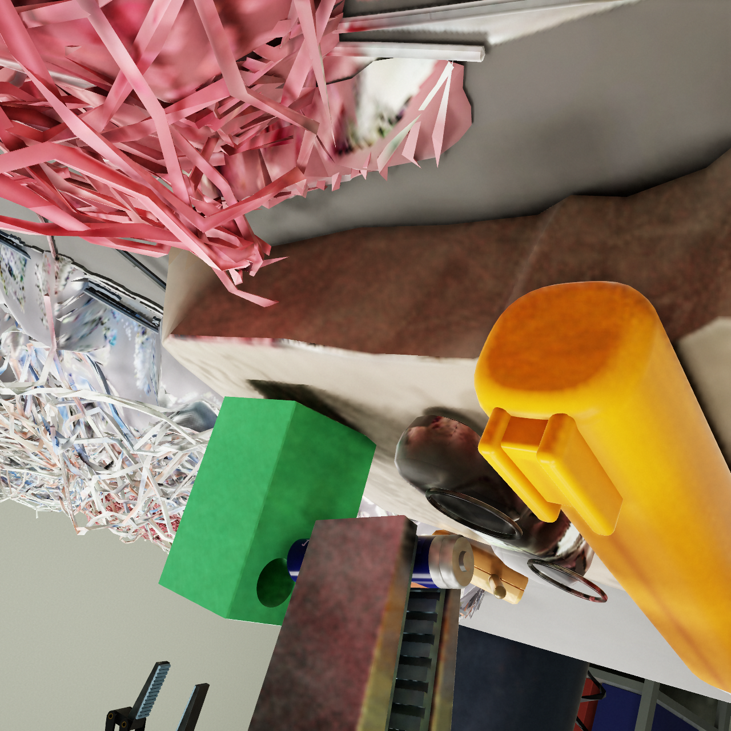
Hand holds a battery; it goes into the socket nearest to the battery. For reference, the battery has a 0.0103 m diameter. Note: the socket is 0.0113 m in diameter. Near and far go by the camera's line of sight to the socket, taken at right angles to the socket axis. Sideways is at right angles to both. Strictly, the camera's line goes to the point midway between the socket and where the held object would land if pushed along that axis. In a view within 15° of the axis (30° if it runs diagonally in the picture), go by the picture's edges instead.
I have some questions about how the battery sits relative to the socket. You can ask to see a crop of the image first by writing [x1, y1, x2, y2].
[180, 470, 360, 650]
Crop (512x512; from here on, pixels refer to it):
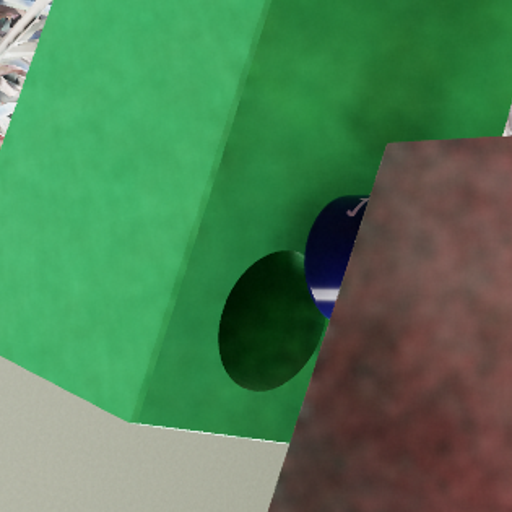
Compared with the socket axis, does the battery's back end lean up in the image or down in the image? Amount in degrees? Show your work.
Leading end at (342, 259)
10 mm back along its center line: (434, 259)
If it were straight, that would be at (423, 287)
The difference has a component of 30.4 px up in the image
At about 13.13 px/mm, that's 30.4 / 13.13 = 2.3 mm
Its back end leans asin(2.3 / 10) = 13° that way, so its leading end points down in the image
=> 13 degrees up
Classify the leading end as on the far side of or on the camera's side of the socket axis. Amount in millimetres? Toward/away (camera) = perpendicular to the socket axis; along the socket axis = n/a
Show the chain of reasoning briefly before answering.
Leading end at (342, 259), socket at (274, 320)
Gap along the axis ≈ 2.5 mm
Pushed straight in, it lands at (323, 252)
Its miss has a component of 21.6 px away from the camera
Scale that way ≈ 8.81 px/mm
Offset = 21.6 / 8.81 = 2.5 mm
=> 2.5 mm to the far side
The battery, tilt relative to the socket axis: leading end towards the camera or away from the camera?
Towards
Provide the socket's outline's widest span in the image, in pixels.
147
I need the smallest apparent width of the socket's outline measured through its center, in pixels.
101
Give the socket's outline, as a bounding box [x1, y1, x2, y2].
[218, 250, 327, 391]
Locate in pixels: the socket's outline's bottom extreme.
(247, 390)
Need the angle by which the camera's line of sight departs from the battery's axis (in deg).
48
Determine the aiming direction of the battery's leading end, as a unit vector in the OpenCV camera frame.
[-0.80, 0.18, 0.56]
